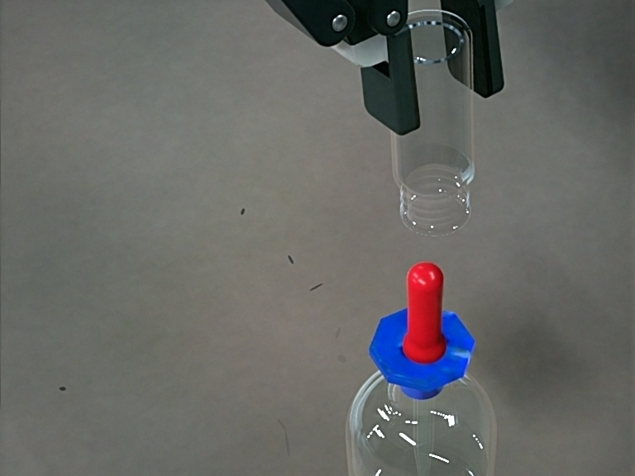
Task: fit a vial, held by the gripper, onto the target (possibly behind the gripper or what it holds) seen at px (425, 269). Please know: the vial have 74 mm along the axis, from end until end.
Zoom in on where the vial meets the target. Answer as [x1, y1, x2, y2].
[280, 130, 540, 390]
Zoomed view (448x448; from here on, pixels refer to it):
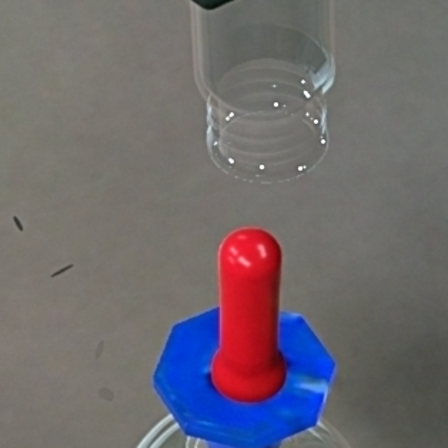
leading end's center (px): (267, 144)
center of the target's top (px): (250, 240)
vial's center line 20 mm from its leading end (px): (264, 65)
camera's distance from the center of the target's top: 70.6 cm
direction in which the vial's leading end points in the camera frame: [0.07, 0.74, 0.67]
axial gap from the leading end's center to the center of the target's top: 34 mm
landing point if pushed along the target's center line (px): (265, 260)
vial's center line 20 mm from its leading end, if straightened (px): (268, 73)
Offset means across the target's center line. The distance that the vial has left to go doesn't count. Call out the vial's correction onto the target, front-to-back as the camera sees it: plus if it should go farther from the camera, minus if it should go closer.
+5 mm
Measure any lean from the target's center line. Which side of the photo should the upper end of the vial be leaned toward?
The right.
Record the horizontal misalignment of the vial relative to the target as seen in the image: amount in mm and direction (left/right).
3 mm right
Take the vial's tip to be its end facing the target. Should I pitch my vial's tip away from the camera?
Yes.
